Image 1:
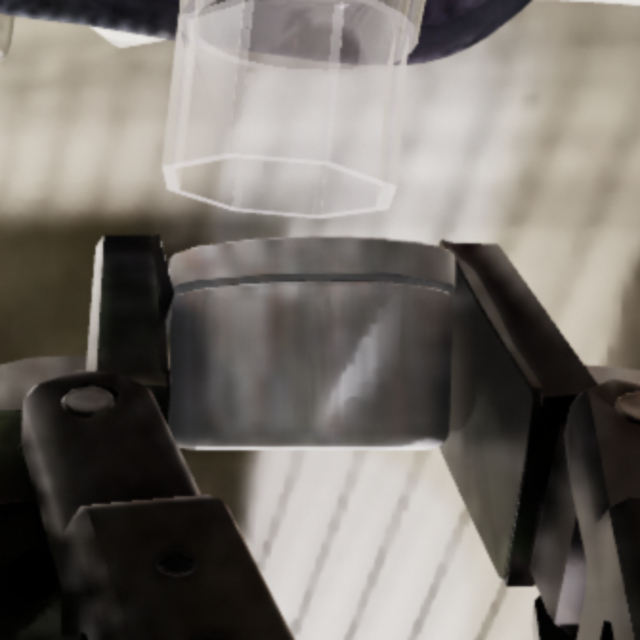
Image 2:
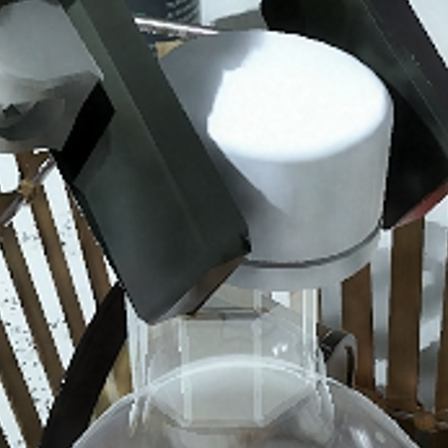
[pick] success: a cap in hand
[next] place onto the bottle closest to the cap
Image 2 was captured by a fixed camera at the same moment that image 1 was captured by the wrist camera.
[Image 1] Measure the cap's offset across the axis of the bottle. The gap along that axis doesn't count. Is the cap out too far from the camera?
Yes
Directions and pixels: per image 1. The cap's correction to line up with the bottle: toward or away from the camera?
Toward
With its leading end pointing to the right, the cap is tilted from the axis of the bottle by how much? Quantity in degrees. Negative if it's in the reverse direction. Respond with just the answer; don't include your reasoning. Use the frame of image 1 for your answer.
-6.5
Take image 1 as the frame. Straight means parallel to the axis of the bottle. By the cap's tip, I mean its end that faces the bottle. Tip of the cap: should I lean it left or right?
Right.
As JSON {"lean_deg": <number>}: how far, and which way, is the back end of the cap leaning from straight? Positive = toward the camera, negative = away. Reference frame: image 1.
{"lean_deg": -3.8}
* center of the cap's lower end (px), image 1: (309, 258)
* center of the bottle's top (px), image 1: (277, 189)
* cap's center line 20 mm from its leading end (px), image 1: (312, 442)
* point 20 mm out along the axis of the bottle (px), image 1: (259, 370)
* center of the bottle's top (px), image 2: (222, 266)
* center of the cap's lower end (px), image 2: (257, 219)
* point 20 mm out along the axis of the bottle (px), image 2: (215, 139)
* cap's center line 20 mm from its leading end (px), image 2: (273, 86)
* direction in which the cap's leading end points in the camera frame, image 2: [-0.07, 0.85, 0.52]
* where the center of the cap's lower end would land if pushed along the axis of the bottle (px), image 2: (258, 260)
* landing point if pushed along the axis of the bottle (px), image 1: (315, 199)
